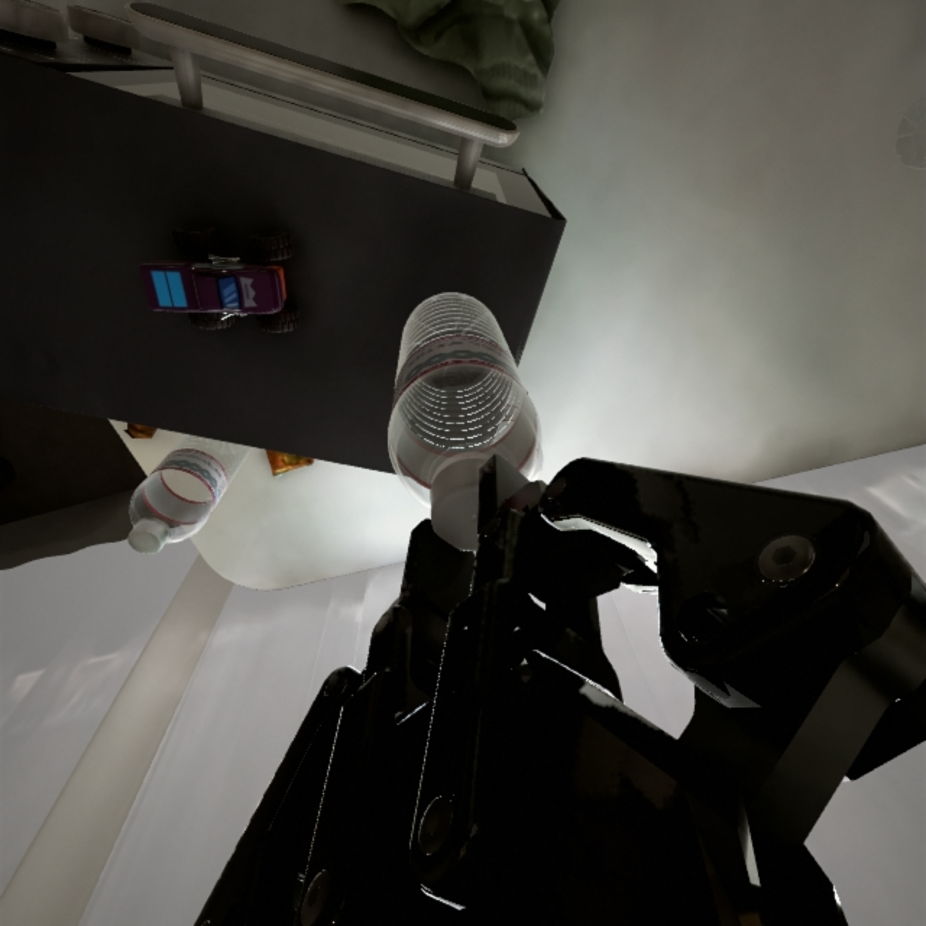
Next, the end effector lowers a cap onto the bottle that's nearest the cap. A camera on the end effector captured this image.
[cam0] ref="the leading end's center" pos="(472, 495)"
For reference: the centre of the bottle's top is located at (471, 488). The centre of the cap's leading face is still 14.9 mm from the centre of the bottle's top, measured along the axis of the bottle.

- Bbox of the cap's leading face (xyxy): [430, 458, 514, 529]
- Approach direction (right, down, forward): [-0.05, -0.51, 0.86]
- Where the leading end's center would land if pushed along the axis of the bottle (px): (469, 471)
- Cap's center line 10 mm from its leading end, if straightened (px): (474, 513)

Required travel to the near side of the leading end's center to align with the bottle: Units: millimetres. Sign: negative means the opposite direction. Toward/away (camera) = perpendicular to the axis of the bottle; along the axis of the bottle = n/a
-7.1

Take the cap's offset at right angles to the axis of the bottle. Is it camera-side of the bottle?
Yes.
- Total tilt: 0.6°
